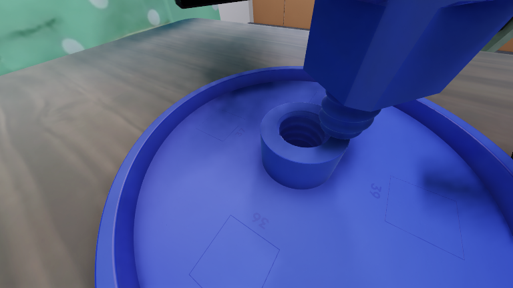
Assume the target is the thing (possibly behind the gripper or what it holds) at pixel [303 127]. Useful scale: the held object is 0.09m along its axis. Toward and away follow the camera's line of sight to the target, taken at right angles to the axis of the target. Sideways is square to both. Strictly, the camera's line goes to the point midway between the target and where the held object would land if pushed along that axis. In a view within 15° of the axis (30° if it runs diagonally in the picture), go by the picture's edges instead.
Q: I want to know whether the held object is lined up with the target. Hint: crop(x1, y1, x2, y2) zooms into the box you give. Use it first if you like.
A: crop(220, 0, 480, 260)
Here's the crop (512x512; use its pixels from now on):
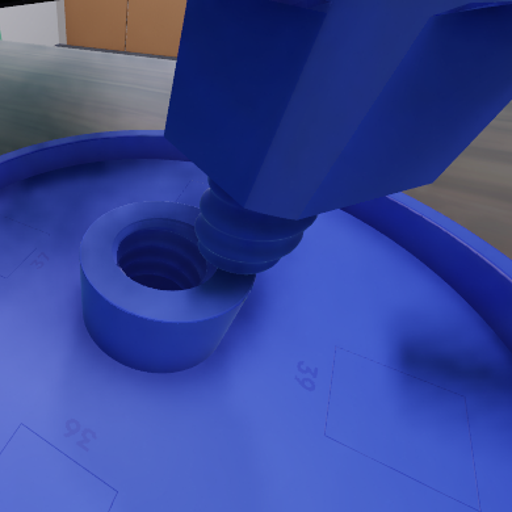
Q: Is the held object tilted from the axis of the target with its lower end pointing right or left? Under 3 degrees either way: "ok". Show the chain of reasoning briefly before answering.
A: Lower end at [234, 251]
30 mm back along its center line: [294, 127]
If it were straight, that would be at [292, 126]
The difference has a component of 2.3 px right
At about 6.54 px/mm, that's 2.3 / 6.54 = 0.4 mm
Its tail end leans asin(0.4 / 30) = 1° that way, so its lower end points left
So: ok
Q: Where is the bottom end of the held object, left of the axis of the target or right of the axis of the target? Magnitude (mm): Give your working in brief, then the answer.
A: Lower end at [234, 251], target at [165, 251]
Gap along the axis ≈ 0.7 mm
Pushed straight in, it lands at [233, 253]
Its miss has a component of 65.0 px right
Scale that way ≈ 4.22 px/mm
Offset = 65.0 / 4.22 = 15.4 mm
So: right, 15.4 mm
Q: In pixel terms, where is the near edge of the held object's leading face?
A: [228, 276]
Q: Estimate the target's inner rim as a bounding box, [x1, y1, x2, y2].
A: [115, 219, 219, 289]
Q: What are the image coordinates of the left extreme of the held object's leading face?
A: [197, 241]
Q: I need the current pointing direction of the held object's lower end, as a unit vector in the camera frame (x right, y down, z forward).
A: [0.05, 0.64, 0.77]
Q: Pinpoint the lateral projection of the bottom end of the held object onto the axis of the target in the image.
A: [165, 249]
